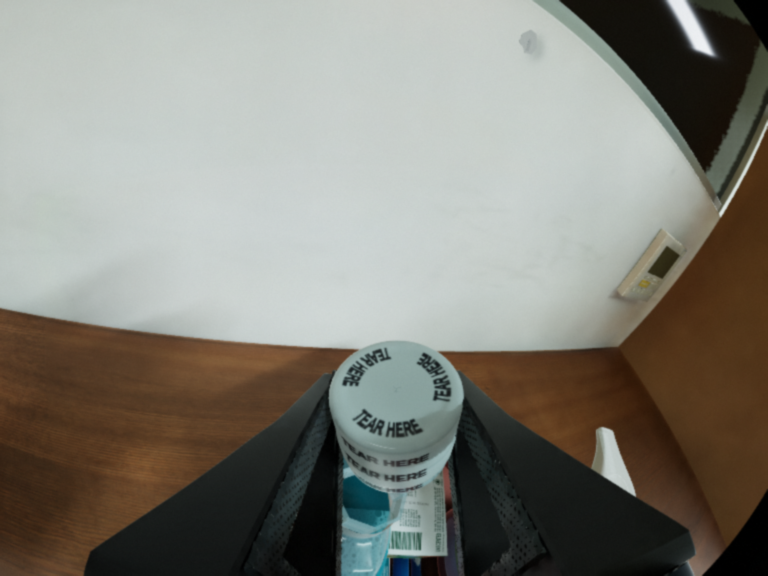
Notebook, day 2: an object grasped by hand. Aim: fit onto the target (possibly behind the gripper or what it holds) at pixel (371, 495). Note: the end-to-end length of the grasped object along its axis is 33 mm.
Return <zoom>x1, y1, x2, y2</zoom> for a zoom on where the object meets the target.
<zoom>320, 356, 540, 576</zoom>
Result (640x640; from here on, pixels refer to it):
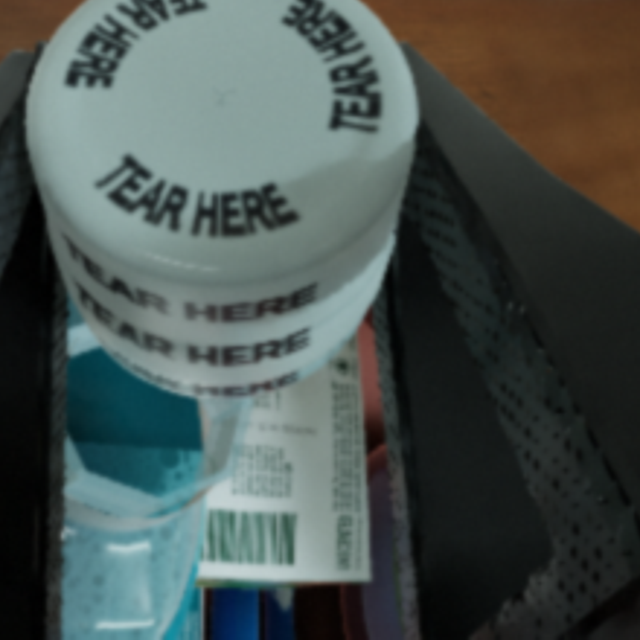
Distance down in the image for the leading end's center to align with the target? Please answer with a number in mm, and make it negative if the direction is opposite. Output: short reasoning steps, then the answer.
Leading end at (223, 259), target at (150, 404)
Gap along the axis ≈ 22.7 mm
Pushed straight on, it lands at (154, 327)
Its miss has a component of 77.1 px up in the image
Scale that way ≈ 7.51 px/mm
Offset = 77.1 / 7.51 = 10.3 mm
Final answer: 10.3
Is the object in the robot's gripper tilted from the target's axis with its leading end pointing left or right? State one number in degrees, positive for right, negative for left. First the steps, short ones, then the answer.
Leading end at (223, 259)
30 mm back along its center line: (221, 111)
If it were straight, that would be at (359, 116)
The difference has a component of 128.5 px left
At about 11.47 px/mm, that's 128.5 / 11.47 = 11.2 mm
Its tail end leans asin(11.2 / 30) = 22° that way, so its leading end points right
Final answer: 22
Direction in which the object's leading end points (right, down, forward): [0.04, 0.77, 0.63]
